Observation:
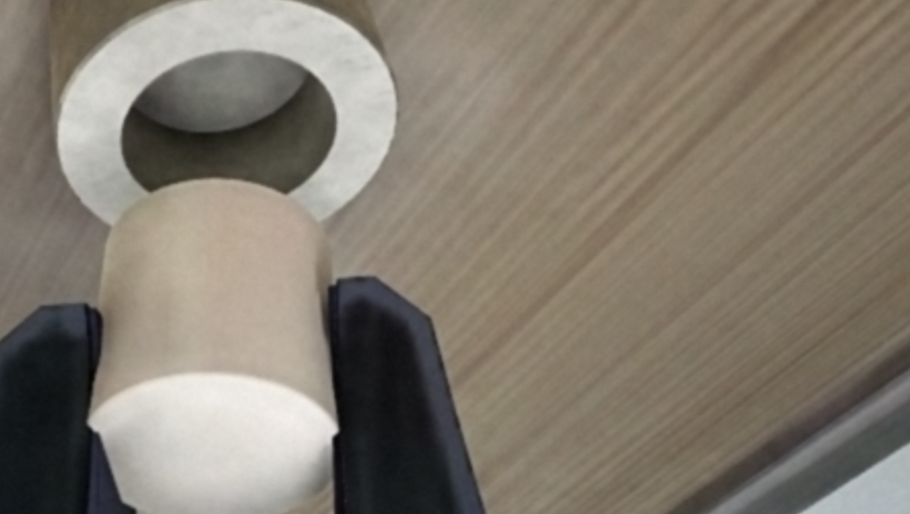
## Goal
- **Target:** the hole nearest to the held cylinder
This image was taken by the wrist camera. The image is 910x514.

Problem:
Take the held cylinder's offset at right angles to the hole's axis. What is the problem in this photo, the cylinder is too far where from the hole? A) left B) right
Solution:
A
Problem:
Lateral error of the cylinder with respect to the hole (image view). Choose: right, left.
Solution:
Left
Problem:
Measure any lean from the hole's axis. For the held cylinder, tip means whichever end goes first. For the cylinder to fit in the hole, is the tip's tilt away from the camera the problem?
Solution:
Yes
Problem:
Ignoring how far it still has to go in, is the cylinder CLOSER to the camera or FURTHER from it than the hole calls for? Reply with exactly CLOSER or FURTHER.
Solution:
FURTHER
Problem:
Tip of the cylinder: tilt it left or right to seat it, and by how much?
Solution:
Left by 8°
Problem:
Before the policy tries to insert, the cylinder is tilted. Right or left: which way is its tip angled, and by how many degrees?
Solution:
Right, 8 degrees
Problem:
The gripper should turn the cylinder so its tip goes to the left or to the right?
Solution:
So the tip goes to the left.
